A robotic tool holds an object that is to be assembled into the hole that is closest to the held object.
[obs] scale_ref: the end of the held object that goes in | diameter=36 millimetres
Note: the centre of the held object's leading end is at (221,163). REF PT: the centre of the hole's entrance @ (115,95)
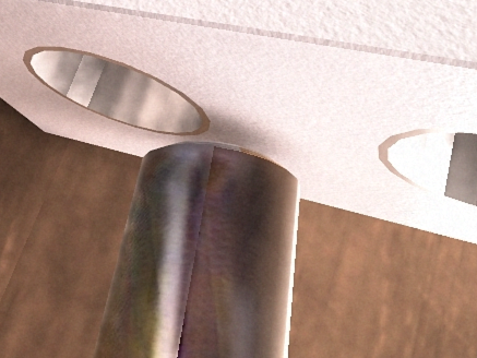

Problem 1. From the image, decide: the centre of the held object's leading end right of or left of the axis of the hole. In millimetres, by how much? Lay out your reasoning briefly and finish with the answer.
Leading end at (221,163), hole at (115,95)
Gap along the axis ≈ 6.4 mm
Pushed straight in, it lands at (230,136)
Its miss has a component of 121.6 px right
Scale that way ≈ 4.41 px/mm
Offset = 121.6 / 4.41 = 27.6 mm
Final answer: Right, 27.6 mm
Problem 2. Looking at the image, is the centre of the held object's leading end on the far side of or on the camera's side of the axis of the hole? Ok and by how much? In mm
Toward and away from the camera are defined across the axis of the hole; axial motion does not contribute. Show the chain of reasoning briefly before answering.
Leading end at (221,163), hole at (115,95)
Gap along the axis ≈ 6.4 mm
Pushed straight in, it lands at (230,136)
Its miss has a component of 0.9 px away from the camera
Scale that way ≈ 1.25 px/mm
Offset = 0.9 / 1.25 = 0.7 mm
Final answer: Far side, 0.7 mm
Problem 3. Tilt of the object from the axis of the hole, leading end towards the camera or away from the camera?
Away
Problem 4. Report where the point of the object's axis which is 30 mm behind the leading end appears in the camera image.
(199,303)
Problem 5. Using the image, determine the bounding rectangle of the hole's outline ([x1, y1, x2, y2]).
[31, 50, 202, 132]
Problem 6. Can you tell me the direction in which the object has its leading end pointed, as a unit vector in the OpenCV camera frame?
[0.19, -0.87, 0.46]
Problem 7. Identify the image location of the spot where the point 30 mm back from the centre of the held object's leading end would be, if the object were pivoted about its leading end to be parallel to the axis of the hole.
(179,299)
